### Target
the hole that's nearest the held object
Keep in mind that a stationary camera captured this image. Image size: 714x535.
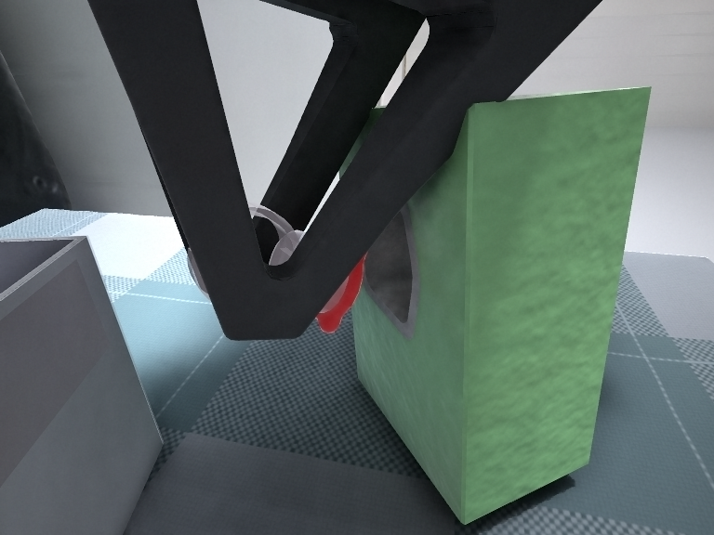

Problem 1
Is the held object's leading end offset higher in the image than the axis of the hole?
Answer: no
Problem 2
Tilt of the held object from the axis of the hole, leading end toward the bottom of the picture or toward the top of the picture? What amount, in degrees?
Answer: 21° down
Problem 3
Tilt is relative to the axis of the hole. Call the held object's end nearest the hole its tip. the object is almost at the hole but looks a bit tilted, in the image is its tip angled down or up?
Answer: its tip is angled down.
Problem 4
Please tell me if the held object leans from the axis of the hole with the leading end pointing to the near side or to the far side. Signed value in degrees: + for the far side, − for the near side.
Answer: +22
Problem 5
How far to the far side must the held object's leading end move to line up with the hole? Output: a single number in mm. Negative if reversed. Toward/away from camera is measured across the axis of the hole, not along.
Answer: +0.8
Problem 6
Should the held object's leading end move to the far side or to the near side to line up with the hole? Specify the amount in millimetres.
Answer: 0.8 mm to the far side
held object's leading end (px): (336, 277)
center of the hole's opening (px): (384, 258)
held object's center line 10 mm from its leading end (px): (298, 268)
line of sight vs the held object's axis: 54°
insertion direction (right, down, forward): [0.92, -0.21, 0.33]
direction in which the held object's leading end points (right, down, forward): [0.76, 0.19, 0.62]
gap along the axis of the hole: 12.6 mm
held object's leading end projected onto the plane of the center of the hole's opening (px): (387, 265)
